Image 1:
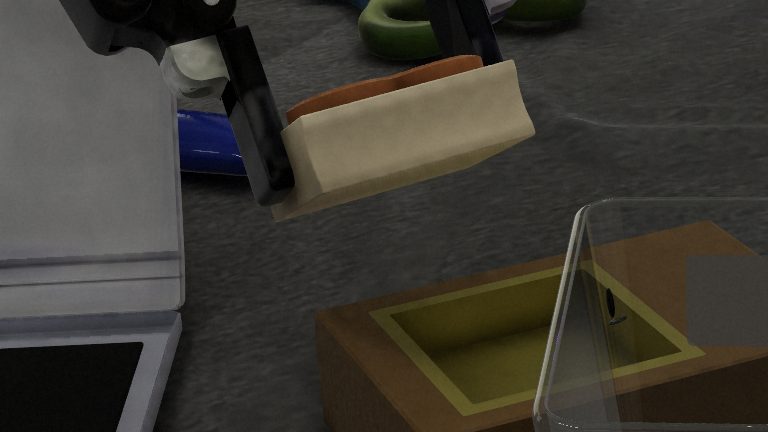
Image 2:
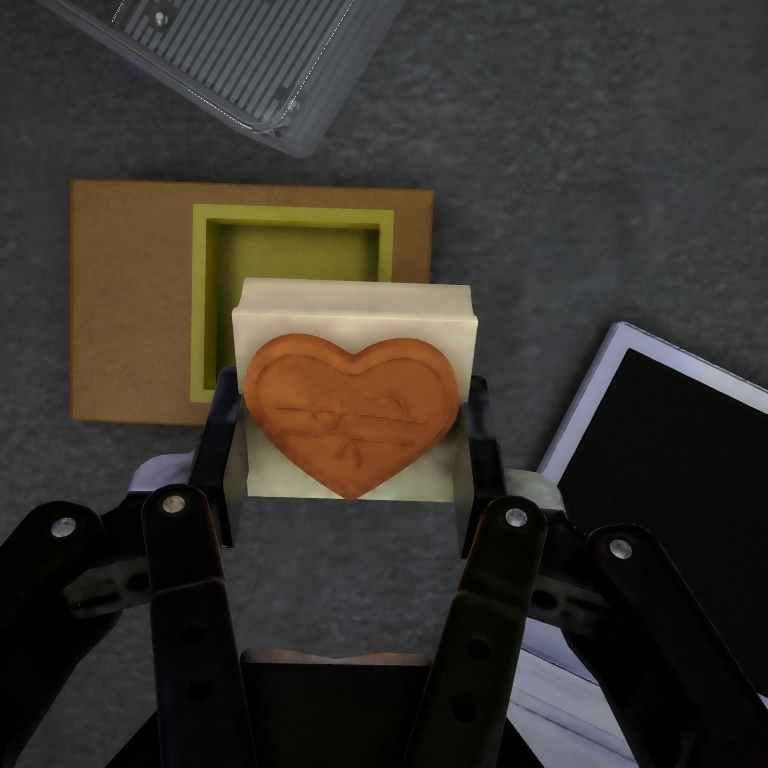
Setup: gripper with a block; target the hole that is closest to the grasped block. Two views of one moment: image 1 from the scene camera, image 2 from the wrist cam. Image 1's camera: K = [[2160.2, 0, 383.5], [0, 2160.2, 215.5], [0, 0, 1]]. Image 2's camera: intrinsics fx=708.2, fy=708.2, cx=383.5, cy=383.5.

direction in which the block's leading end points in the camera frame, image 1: [0.29, 0.96, -0.05]
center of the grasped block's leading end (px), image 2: (356, 374)
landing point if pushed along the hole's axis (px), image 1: (412, 327)
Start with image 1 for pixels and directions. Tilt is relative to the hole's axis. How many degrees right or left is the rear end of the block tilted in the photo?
13° left.
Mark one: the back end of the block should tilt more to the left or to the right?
right
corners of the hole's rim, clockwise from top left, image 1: (389, 314), (583, 268), (682, 351), (473, 404)
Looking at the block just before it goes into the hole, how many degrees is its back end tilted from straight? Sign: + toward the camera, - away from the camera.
-26°
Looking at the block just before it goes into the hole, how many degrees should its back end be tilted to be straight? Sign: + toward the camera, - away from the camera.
+26°
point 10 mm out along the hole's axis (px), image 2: (284, 307)
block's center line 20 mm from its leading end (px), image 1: (376, 97)
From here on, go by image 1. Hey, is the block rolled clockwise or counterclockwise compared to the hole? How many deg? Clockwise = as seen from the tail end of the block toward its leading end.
clockwise, 1°
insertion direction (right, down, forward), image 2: [0.04, -0.09, 1.00]
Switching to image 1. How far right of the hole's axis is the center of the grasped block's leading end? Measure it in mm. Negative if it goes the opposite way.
-27.9
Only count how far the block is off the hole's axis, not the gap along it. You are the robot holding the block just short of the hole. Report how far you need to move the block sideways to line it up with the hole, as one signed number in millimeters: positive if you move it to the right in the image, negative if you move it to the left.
+27.9 mm
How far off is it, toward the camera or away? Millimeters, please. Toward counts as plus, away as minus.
-6.6 mm
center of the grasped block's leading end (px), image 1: (401, 179)
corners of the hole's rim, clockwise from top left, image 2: (206, 217), (379, 223), (373, 396), (203, 389)
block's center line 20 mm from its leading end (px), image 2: (353, 422)
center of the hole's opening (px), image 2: (290, 307)
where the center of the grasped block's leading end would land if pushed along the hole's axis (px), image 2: (366, 365)
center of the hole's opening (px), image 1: (531, 332)
